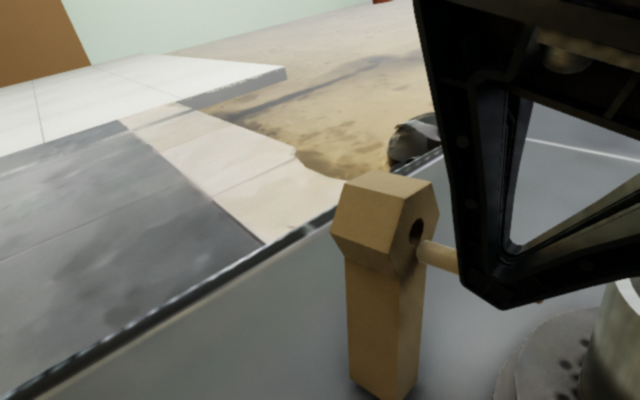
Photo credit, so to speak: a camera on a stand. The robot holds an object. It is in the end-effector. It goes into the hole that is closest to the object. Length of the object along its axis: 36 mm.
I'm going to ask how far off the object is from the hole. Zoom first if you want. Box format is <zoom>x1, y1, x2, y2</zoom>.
<zoom>380, 200, 490, 310</zoom>
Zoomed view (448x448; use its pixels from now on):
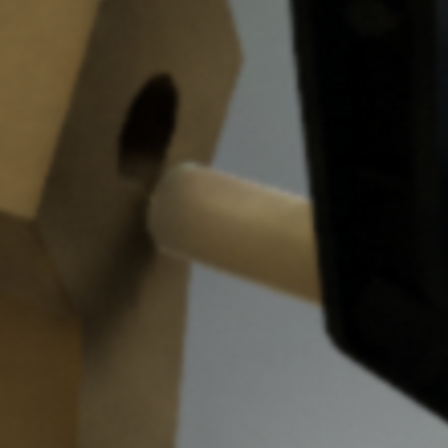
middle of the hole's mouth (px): [148, 131]
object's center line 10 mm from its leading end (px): [285, 243]
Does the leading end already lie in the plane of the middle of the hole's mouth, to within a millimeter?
yes
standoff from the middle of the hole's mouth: 0.5 mm
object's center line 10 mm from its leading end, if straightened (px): [285, 244]
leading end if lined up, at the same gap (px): [155, 133]
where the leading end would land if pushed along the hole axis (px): [159, 201]
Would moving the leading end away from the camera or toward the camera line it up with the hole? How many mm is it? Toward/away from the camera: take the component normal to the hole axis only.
toward, 6.0 mm
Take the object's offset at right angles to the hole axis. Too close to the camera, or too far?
Too far.
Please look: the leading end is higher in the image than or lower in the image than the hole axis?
lower
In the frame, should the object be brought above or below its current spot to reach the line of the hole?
Above
